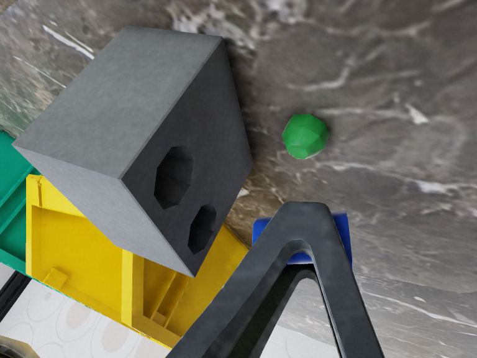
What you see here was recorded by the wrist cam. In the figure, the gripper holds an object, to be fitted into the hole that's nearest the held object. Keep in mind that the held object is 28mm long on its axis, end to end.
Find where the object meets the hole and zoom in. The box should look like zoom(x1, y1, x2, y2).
zoom(150, 98, 410, 358)
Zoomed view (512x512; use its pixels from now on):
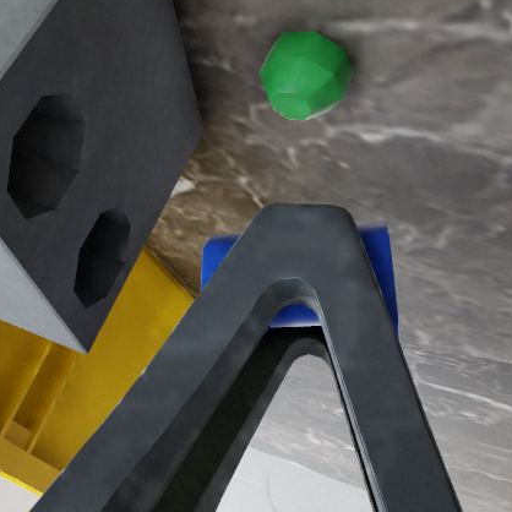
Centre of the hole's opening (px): x=103, y=256
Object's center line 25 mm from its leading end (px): x=372, y=283
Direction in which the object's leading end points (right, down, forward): [-0.96, 0.10, 0.25]
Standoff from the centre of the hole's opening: 23.0 mm
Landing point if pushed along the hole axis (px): x=92, y=250
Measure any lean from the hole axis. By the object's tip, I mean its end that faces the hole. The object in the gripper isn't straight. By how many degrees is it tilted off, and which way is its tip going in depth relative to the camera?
3°, tip toward the camera
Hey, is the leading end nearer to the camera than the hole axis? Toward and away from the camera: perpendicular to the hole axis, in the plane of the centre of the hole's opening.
Yes
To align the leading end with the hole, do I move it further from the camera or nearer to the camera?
Further
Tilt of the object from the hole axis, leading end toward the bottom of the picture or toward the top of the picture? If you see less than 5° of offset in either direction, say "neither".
Down
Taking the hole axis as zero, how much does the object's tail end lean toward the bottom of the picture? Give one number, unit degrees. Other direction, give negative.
-22
